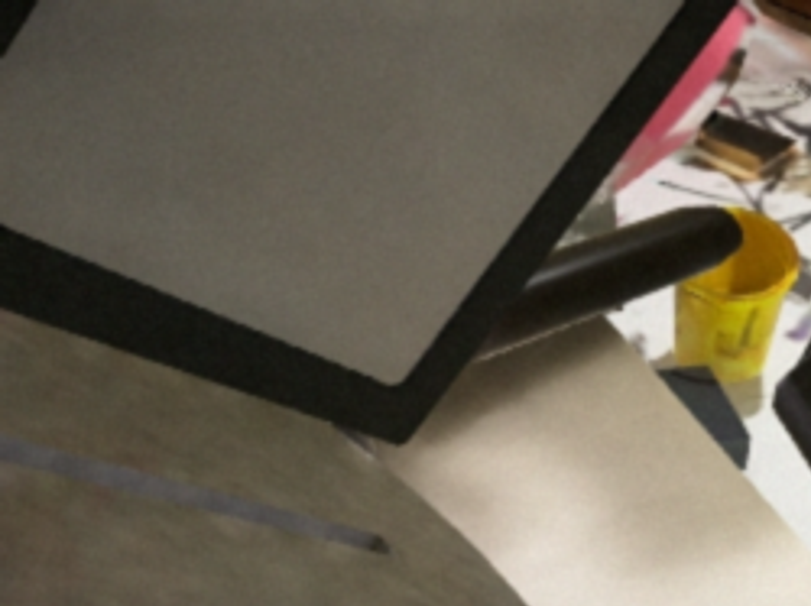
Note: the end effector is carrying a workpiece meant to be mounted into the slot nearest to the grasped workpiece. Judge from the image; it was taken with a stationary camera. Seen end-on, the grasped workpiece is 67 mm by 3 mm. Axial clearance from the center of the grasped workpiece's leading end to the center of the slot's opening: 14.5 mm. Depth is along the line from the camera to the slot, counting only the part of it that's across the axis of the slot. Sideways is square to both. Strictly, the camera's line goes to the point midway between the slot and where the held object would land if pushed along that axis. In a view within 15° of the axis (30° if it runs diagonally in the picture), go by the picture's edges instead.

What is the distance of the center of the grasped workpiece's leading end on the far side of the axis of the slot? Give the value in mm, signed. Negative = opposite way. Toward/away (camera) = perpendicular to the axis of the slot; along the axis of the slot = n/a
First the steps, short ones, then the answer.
Leading end at (164, 360), slot at (167, 489)
Gap along the axis ≈ 14.5 mm
Pushed straight in, it lands at (85, 472)
Its miss has a component of 25.7 px closer to the camera
Scale that way ≈ 3.67 px/mm
Offset = 25.7 / 3.67 = 7.0 mm
So: -7.0
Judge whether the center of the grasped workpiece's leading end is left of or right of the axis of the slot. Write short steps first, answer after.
Leading end at (164, 360), slot at (167, 489)
Gap along the axis ≈ 14.5 mm
Pushed straight in, it lands at (85, 472)
Its miss has a component of 77.2 px left
Scale that way ≈ 10.81 px/mm
Offset = 77.2 / 10.81 = 7.1 mm
So: Left
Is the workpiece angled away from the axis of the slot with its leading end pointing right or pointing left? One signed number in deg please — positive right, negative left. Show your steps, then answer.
Leading end at (164, 360)
30 mm back along its center line: (336, 115)
If it were straight, that would be at (337, 116)
The difference has a component of 1.6 px left
At about 12.05 px/mm, that's 1.6 / 12.05 = 0.1 mm
Its back end leans asin(0.1 / 30) = 0° that way
So: 0
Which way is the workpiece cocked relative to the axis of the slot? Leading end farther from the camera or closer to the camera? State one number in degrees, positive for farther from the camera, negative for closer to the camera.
0
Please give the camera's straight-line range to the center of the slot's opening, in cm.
15.1 cm
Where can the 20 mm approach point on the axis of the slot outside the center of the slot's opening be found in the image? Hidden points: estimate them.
(271, 346)
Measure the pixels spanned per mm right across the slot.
10.3
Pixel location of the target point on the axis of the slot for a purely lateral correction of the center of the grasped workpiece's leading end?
(242, 386)
